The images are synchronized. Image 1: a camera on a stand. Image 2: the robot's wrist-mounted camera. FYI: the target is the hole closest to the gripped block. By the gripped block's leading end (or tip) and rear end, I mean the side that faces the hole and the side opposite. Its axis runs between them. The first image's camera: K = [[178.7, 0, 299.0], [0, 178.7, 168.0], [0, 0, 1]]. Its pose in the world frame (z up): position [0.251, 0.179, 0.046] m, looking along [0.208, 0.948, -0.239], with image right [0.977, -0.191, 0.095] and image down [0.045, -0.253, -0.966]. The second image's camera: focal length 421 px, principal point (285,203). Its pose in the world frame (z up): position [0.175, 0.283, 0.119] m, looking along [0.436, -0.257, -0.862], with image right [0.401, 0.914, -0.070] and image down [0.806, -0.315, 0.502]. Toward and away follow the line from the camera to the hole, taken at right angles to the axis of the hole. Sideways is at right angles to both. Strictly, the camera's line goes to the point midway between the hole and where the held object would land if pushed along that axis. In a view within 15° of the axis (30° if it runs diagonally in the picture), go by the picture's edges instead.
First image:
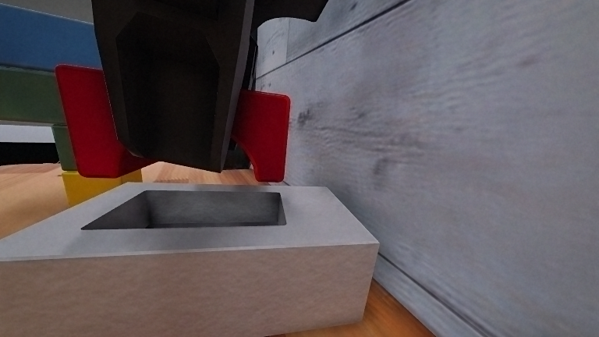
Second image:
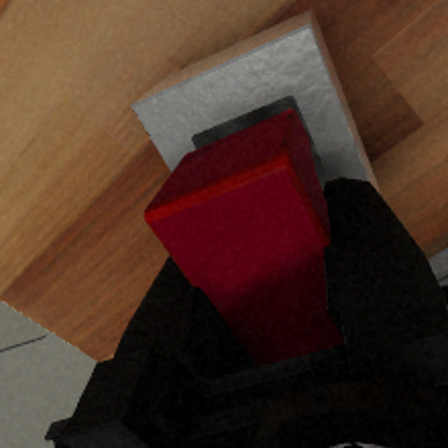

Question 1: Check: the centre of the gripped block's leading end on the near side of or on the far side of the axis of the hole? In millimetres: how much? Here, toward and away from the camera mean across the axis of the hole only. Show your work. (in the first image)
The first image: leading end at (205,169), hole at (208,205)
The second image: leading end at (289,226), hole at (284,206)
Let g be the gap along the axis, d the offset away from the first image's camera, and s the offset to the right in the first image
s ≈ -0.5 mm
In the first image it looks 14.1 mm out along the axis: 0.9 g + 0.43 d = 14.1
In the second image it looks 5.0 mm out along the axis: 0.51 g - 0.62 d + 0.59 s = 5.0
Solving: g = 14.2 mm, d = 3.1 mm
So: 3.1 mm to the far side
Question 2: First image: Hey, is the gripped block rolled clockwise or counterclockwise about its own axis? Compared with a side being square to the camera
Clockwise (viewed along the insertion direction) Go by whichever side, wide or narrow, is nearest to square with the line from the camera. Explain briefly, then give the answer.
Across its leading end, its midline runs from (116,166) to (279,172)
Square to the camera, that would run from (102,172) to (275,168)
So it's rolled about 15° clockwise
So: Clockwise
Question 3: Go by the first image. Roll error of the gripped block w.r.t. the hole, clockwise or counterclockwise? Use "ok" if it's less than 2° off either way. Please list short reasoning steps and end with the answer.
Across its leading end, its midline runs from (116,166) to (279,172)
Matched to the hole, that would run from (118,166) to (279,173)
So it's rolled about 1° counterclockwise
So: ok
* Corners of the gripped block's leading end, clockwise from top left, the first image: (76,178), (142,158), (276,164), (284,183)
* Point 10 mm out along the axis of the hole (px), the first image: (207,182)
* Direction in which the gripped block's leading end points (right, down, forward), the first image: [-0.10, 0.97, 0.23]
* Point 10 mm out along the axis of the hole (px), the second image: (282,225)
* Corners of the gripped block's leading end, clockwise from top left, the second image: (184,153), (294,104), (378,288), (285,316)
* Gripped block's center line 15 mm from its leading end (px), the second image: (285,261)
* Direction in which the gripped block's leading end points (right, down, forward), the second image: [0.06, -0.50, 0.86]
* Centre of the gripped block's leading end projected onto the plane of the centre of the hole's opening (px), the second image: (292,200)
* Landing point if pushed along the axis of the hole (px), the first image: (206,202)
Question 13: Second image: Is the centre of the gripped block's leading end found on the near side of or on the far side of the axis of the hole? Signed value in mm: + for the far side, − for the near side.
-2.6
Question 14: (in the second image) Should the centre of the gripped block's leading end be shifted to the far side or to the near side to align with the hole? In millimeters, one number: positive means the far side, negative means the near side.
+2.6
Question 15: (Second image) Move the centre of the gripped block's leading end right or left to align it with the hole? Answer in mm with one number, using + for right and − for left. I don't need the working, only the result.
-1.9
